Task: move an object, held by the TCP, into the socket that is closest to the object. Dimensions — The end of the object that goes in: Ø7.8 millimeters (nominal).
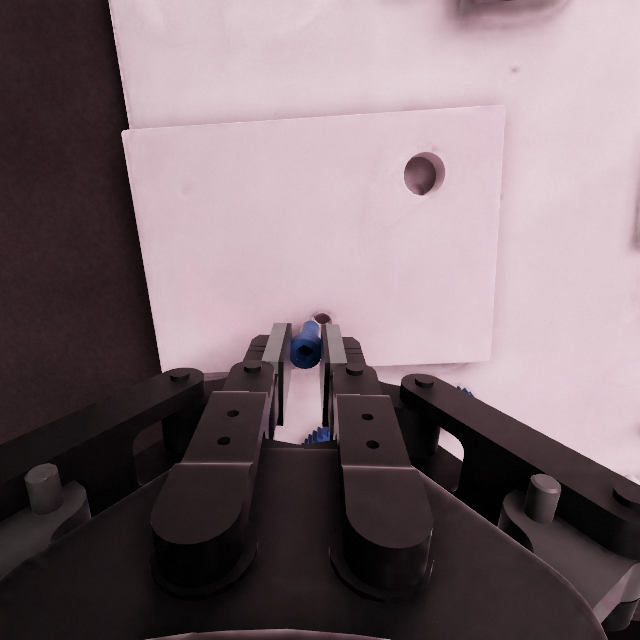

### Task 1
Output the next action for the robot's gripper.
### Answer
Swing the object's back end 4° closer to the camera, pivoting on its leading end. Shift the object 4.4 mm right and 1.9 mm closer to the camera. Then slide it straight in.
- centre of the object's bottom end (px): (310, 328)
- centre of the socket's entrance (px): (321, 322)
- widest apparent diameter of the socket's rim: 19 px
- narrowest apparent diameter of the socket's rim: 18 px
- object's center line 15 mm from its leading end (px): (307, 342)
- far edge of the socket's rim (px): (320, 332)
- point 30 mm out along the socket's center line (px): (319, 345)
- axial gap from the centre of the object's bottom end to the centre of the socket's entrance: 4.5 mm
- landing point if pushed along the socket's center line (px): (311, 325)
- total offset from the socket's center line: 4.8 mm
